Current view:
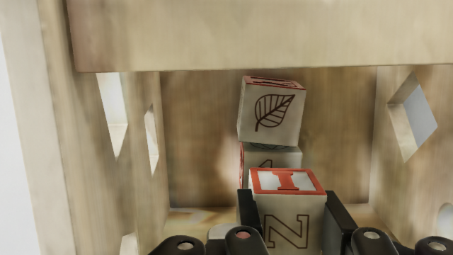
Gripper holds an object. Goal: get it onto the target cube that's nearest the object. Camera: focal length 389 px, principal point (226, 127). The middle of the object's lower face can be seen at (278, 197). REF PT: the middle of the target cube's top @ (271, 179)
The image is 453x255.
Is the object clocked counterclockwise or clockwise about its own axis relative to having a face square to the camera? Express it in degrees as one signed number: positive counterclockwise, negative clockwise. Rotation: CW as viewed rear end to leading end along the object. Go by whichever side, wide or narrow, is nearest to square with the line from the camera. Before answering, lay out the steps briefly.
Across its leading end, its midline runs from (247, 196) to (309, 198)
Square to the camera, that would run from (249, 206) to (308, 188)
So it's rolled about 20° clockwise
So: -20
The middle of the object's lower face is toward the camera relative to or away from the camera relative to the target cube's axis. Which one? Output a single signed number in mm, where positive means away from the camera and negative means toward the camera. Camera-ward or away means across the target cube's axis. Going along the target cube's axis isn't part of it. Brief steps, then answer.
Leading end at (278, 197), target cube at (271, 179)
Gap along the axis ≈ 14.6 mm
Pushed straight on, it lands at (274, 185)
Its miss has a component of 6.3 px away from the camera
Scale that way ≈ 1.8 px/mm
Offset = 6.3 / 1.8 = 3.5 mm
So: 3.5
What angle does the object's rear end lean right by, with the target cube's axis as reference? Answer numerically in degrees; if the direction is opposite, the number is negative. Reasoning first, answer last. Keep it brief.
Leading end at (278, 197)
30 mm back along its center line: (288, 228)
If it were straight, that would be at (288, 229)
The difference has a component of 0.6 px right
At about 2.46 px/mm, that's 0.6 / 2.46 = 0.2 mm
Its rear end leans asin(0.2 / 30) = 0° that way
So: 0
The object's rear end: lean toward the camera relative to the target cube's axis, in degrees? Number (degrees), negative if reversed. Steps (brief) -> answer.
If it were straight, the object would be seen about 26° from end-on
It's seen about 26° from end-on
Its rear end leans 26 - 26 = 0°
So: 0
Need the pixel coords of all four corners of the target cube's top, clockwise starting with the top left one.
(243, 151), (303, 152), (299, 207), (241, 206)
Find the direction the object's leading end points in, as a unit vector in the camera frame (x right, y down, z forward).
[-0.01, -0.25, 0.97]
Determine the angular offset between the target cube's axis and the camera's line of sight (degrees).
23°
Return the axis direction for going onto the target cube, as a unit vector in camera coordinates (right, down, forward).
[0.00, -0.25, 0.97]
